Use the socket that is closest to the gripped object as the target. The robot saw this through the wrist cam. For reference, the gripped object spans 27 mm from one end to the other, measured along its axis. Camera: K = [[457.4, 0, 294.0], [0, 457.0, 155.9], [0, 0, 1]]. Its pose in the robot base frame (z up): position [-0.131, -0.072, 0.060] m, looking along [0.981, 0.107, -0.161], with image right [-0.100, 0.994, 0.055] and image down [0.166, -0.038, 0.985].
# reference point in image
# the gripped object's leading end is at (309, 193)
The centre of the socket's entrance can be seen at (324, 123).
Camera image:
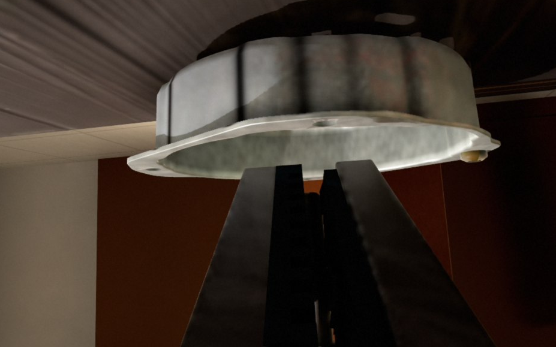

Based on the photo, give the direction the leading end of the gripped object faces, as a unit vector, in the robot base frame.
[0.09, 0.00, -1.00]
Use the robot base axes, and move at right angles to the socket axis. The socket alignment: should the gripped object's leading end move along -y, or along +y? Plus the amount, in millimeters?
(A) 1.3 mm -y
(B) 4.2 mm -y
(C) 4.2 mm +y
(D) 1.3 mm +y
C
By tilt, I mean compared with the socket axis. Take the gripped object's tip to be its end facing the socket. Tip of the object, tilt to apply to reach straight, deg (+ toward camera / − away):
5.1°
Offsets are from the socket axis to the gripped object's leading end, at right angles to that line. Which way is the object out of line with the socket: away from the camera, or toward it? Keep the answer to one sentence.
It is out of line toward the camera.
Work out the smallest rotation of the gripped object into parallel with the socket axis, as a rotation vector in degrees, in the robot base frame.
[0, 5, 0]
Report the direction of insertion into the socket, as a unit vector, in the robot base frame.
[0.00, 0.00, -1.00]
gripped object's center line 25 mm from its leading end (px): (320, 345)
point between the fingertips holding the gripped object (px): (312, 232)
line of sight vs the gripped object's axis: 80.4°
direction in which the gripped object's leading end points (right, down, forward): [-0.07, -0.97, 0.25]
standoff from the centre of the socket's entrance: 13.2 mm
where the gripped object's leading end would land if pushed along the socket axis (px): (304, 120)
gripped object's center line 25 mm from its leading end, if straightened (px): (318, 342)
